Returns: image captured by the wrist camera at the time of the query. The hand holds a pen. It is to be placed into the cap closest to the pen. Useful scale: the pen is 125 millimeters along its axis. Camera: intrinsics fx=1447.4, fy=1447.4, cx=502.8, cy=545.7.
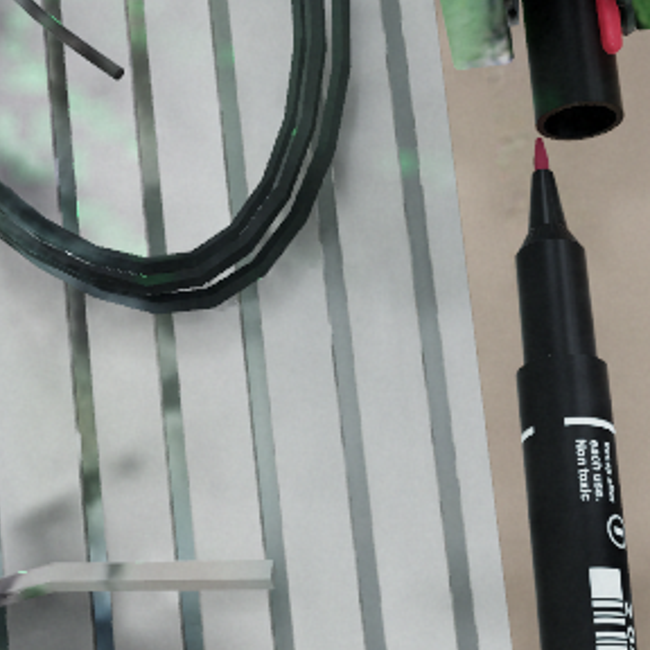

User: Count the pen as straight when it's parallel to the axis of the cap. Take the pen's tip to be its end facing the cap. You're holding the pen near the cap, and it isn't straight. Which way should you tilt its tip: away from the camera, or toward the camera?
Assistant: toward
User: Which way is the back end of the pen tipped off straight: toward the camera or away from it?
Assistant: The back end is tipped toward the camera.
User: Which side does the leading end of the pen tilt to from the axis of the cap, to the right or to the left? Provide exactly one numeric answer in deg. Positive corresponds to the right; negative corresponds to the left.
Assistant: 1
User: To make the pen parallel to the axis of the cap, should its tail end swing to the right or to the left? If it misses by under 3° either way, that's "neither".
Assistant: neither
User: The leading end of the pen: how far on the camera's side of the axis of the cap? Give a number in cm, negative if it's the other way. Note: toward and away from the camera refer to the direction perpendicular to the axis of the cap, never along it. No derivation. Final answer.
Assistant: -0.22
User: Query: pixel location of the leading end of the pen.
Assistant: (538, 137)
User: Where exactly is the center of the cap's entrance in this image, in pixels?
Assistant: (579, 121)
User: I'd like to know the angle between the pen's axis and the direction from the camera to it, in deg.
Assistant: 59
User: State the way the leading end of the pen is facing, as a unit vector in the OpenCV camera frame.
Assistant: [-0.08, -0.96, 0.27]
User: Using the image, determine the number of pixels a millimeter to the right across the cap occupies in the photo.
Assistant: 8.3
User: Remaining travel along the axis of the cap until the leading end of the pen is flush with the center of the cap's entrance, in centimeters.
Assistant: 0.03 cm
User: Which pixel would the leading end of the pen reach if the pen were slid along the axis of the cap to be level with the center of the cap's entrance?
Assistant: (538, 135)
